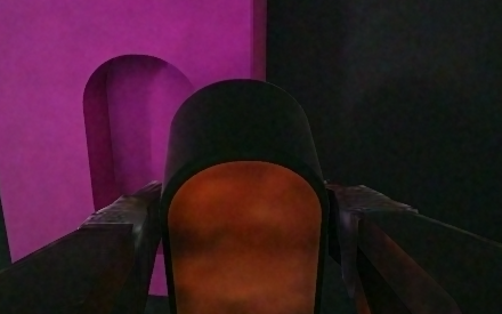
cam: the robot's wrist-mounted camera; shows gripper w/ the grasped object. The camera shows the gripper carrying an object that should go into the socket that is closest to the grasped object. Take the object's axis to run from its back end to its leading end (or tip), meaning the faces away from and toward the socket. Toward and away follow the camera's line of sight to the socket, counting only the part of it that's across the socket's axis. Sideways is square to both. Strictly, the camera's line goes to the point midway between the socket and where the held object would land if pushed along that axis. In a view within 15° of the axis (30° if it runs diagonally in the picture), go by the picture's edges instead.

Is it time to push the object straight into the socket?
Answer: Not yet. Swing the object's back end 14° left and 5° towards the camera, pivoting on its leading end. Shift the object 2.85 cm left and 1.82 cm away from the camera. Then slide it straight in.
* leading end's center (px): (240, 185)
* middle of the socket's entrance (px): (145, 161)
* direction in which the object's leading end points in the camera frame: [-0.04, -0.52, 0.85]
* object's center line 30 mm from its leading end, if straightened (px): (220, 245)
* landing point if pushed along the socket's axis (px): (249, 158)
